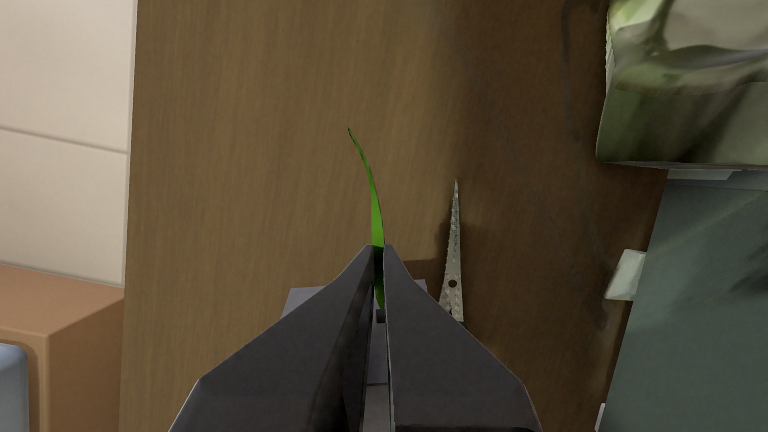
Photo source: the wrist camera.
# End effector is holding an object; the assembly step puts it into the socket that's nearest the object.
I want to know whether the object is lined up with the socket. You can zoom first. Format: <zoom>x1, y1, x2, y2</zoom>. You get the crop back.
<zoom>310, 260, 410, 360</zoom>
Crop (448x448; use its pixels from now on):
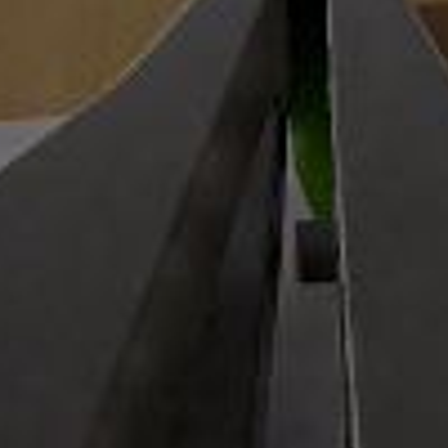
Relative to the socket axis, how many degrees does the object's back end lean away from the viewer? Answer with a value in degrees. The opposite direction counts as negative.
-0.9
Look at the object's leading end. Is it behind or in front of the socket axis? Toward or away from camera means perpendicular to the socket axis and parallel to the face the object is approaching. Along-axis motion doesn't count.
Behind
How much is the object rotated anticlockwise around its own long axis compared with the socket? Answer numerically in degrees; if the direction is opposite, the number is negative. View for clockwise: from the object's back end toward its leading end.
-9.6
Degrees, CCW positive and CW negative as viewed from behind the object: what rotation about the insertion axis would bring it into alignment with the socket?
9.6°
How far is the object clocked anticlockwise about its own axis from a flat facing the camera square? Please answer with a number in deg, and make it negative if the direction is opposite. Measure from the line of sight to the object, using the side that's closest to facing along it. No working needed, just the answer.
-12.7
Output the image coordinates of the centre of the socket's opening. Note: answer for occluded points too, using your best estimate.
[351, 248]
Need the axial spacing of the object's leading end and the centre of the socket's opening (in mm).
2.1 mm
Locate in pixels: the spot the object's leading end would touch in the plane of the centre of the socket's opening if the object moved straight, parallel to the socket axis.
[327, 225]
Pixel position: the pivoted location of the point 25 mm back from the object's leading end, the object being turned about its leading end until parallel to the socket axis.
[305, 28]
